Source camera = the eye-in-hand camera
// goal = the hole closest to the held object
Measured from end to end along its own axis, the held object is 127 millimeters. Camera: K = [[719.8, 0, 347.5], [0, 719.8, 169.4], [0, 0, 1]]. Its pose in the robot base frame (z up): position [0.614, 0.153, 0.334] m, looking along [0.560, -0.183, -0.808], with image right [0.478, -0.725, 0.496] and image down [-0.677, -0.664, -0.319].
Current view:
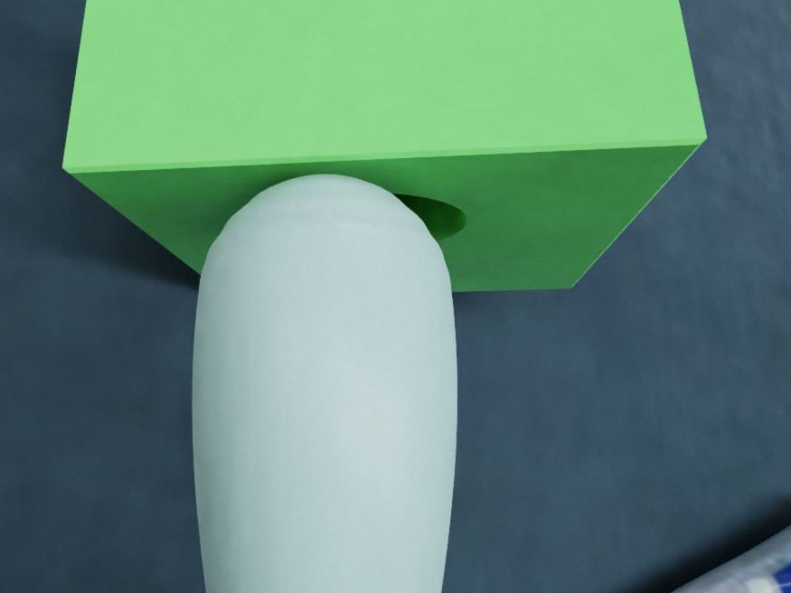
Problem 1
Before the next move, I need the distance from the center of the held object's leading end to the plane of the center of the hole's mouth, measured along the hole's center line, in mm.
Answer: 0 mm
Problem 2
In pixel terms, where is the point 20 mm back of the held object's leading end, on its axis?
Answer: [324, 329]
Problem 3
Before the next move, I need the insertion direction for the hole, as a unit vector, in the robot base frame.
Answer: [0.83, 0.56, 0.00]
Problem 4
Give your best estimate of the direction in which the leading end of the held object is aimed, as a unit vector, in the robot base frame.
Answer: [0.83, 0.55, -0.01]
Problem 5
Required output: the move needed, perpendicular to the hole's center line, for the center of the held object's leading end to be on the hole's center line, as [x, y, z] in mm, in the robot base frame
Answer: [8.6, -12.8, -15.6]
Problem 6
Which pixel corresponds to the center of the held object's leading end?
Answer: [325, 180]
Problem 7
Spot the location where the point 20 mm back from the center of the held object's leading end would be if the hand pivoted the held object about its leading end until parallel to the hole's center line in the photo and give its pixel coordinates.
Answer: [325, 329]
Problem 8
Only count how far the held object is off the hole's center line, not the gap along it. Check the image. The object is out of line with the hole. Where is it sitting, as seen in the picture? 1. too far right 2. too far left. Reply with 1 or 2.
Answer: 2
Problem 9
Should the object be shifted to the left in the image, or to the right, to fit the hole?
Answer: It should be shifted to the right.
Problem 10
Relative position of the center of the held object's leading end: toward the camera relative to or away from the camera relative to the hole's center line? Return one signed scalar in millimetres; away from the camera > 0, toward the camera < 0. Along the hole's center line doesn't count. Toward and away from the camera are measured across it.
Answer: -21
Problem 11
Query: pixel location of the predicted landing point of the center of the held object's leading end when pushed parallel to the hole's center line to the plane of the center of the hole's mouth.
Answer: [325, 179]
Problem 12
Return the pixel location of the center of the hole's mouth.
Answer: [364, 225]
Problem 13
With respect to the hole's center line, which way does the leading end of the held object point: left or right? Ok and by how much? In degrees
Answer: 0°
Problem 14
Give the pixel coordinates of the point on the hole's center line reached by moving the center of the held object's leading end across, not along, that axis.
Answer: [364, 225]
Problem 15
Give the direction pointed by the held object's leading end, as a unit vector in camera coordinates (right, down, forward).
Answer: [-0.01, -0.93, 0.37]
